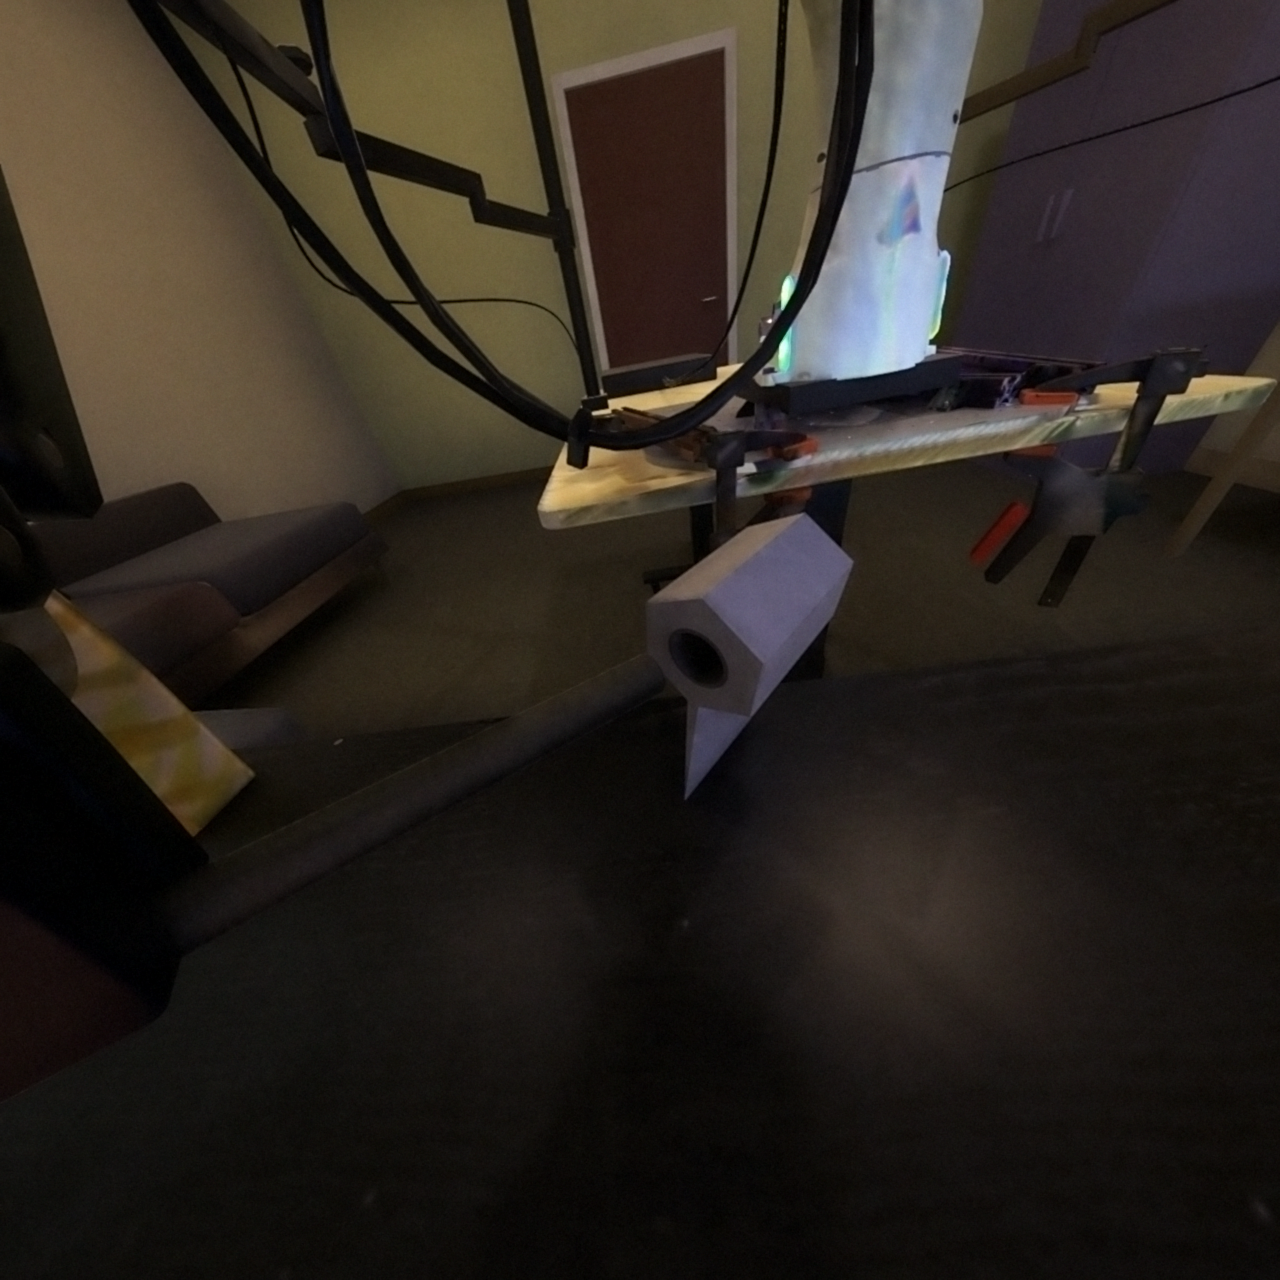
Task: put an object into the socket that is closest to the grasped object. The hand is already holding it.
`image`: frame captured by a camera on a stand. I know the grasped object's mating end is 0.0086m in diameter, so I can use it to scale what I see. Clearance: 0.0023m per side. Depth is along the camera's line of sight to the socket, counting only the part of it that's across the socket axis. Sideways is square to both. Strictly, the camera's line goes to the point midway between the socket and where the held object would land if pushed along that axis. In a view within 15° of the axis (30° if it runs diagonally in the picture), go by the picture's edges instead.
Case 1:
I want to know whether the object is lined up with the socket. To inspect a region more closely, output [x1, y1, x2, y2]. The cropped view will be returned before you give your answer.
[510, 520, 830, 840]
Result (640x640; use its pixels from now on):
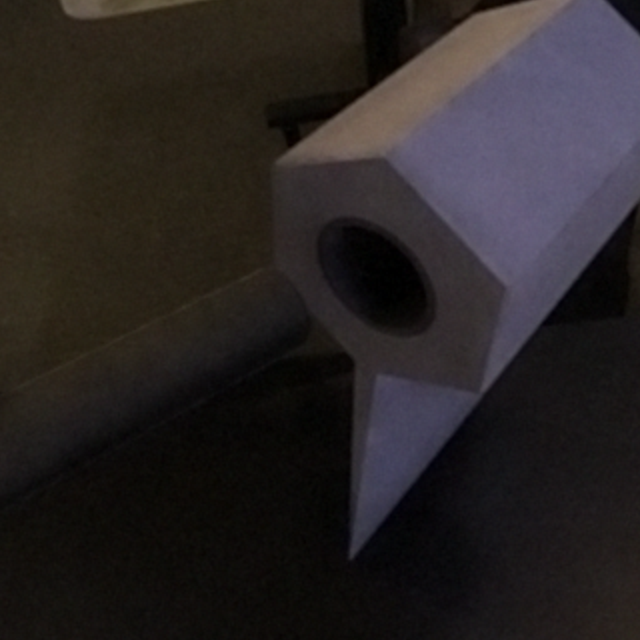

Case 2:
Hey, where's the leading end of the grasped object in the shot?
(288, 304)

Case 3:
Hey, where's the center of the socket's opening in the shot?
(373, 278)

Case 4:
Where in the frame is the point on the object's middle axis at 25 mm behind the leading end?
(53, 425)

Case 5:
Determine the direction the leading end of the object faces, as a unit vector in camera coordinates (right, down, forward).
[0.82, -0.38, 0.44]

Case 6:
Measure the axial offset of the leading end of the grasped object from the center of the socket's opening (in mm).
9.8 mm

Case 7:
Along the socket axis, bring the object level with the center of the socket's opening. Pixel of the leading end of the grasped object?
(348, 250)

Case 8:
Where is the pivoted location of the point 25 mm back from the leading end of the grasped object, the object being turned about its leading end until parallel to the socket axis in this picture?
(93, 479)

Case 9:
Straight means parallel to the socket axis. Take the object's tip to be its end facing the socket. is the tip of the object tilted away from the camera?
no

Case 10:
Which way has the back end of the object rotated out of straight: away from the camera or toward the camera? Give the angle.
Away from the camera, 4°

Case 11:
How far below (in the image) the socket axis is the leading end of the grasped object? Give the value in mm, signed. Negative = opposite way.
-3.9

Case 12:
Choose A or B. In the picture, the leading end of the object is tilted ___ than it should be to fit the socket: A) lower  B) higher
A

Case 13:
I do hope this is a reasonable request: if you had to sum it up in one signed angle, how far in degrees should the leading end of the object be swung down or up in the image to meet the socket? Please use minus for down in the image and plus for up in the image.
+13°
